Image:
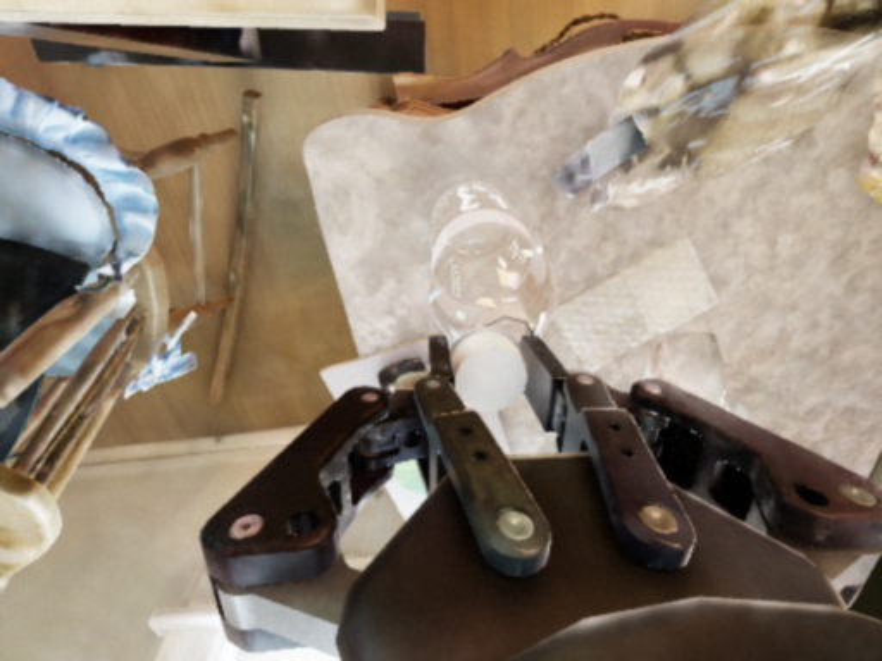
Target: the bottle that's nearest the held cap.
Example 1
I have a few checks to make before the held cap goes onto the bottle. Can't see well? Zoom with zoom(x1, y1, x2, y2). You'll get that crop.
zoom(380, 280, 560, 460)
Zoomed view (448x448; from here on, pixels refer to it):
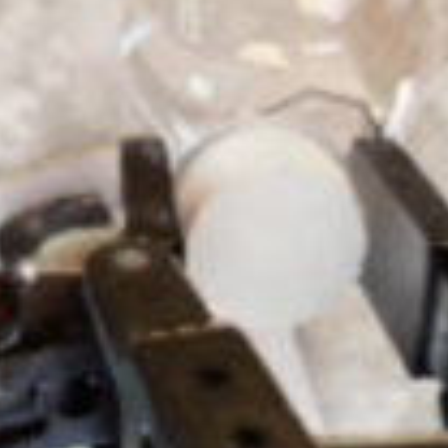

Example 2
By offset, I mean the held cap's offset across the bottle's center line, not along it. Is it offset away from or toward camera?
Away

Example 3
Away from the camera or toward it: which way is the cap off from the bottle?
away
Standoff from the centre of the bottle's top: 5 mm

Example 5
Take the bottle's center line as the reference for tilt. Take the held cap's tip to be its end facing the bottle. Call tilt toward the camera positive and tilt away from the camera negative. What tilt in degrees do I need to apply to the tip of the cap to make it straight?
+6.3°

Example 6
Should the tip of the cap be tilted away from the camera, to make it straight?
No
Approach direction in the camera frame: [-0.01, -0.49, 0.87]
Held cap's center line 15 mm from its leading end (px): (274, 248)
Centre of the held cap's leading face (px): (258, 203)
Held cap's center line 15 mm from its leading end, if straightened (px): (268, 259)
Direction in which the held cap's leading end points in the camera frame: [-0.07, -0.37, 0.93]
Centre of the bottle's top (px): (314, 154)
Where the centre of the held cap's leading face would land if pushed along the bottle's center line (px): (255, 186)
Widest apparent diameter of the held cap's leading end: 190 px
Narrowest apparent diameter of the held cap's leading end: 167 px

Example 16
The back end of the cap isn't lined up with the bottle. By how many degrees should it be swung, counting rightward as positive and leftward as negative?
-5.3°

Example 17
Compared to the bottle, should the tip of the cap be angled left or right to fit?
Right.
